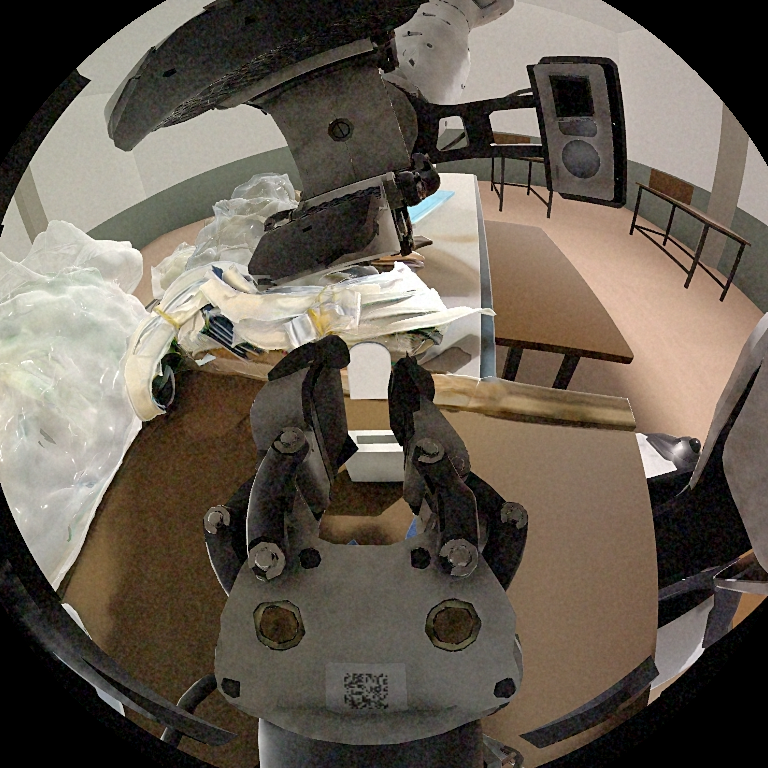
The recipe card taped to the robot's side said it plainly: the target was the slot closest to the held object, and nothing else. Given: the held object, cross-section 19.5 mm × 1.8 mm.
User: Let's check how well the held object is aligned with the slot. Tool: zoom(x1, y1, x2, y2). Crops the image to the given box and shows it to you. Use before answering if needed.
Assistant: zoom(280, 280, 470, 470)
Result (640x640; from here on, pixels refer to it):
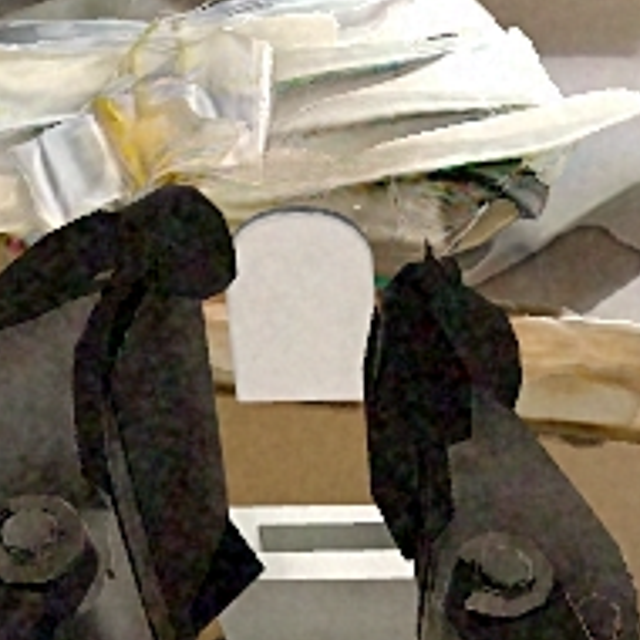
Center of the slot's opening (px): (326, 537)
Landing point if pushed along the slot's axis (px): (326, 507)
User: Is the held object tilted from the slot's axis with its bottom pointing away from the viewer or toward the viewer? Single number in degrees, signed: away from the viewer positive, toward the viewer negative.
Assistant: +7
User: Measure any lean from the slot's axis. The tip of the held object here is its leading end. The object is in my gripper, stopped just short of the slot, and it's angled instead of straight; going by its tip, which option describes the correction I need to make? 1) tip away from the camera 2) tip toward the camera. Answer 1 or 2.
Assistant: 2
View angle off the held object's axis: 35°
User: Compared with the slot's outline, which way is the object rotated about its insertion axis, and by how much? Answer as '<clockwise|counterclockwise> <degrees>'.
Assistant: counterclockwise 4
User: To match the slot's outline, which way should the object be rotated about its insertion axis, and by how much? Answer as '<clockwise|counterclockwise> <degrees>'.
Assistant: clockwise 4
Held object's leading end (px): (305, 396)
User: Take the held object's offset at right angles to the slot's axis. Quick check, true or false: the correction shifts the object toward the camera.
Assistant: True
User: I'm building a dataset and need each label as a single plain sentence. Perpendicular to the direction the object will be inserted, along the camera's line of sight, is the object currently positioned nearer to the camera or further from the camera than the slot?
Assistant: It is positioned further from the camera.
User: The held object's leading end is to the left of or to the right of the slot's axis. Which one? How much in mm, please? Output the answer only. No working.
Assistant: Right, 1.0 mm
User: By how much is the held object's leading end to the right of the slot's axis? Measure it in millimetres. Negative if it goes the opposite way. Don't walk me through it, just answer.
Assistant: +1.0
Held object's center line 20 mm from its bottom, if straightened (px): (286, 295)
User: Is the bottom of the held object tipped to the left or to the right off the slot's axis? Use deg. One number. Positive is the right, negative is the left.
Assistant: -4
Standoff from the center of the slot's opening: 27.9 mm
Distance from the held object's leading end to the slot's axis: 5.8 mm
